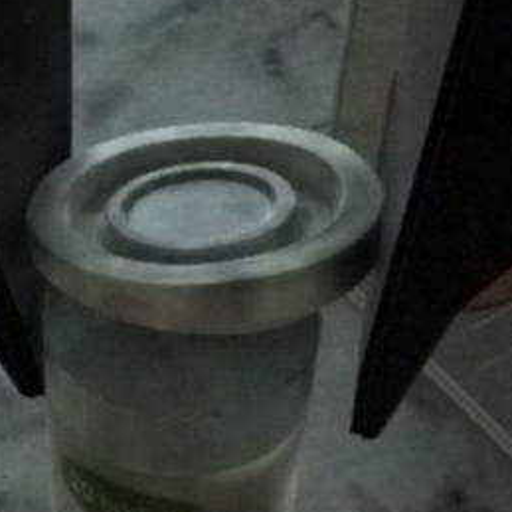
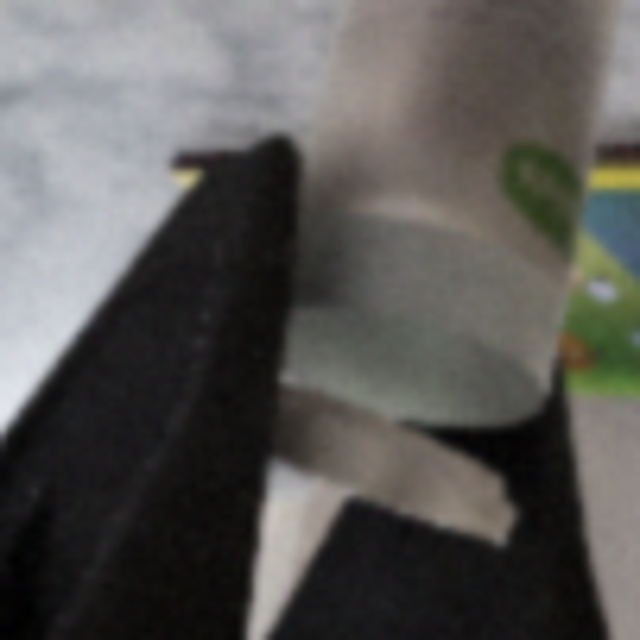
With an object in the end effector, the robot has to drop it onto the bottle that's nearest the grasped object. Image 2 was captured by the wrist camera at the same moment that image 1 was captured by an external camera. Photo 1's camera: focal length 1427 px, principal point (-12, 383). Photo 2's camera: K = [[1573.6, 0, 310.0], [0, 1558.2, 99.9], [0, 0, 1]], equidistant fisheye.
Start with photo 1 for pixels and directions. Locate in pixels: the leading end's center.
(202, 253)

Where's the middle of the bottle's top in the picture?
(180, 311)

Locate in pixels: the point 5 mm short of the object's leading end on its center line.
(203, 210)

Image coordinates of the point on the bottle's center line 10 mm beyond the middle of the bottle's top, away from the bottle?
(184, 240)

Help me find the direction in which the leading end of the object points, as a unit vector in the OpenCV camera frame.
[0.06, 0.80, 0.60]

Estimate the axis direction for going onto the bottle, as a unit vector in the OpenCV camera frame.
[0.06, 0.64, 0.76]

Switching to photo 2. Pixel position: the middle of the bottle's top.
(396, 372)

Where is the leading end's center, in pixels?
(347, 419)

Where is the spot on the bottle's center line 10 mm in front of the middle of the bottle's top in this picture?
(371, 472)

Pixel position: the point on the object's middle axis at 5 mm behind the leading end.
(328, 469)

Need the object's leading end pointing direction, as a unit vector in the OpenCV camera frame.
[0.35, -0.89, 0.29]

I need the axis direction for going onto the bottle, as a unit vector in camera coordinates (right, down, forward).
[0.24, -0.84, 0.48]

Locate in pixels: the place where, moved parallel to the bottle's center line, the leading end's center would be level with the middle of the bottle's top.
(359, 370)

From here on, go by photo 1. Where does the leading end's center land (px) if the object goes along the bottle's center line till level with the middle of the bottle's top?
(199, 288)

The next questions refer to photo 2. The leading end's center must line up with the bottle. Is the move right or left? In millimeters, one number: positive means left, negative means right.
-3.4

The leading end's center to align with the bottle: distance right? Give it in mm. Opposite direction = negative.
3.4

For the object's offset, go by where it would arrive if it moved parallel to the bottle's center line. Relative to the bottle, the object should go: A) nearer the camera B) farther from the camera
A

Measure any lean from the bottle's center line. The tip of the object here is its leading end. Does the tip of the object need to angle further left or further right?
Further left

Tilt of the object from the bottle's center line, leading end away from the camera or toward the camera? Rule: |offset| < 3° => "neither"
Toward

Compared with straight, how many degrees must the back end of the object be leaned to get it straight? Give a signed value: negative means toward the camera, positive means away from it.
-11°

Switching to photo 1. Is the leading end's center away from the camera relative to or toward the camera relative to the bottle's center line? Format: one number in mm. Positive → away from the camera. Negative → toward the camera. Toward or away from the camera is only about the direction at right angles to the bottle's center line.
3.3
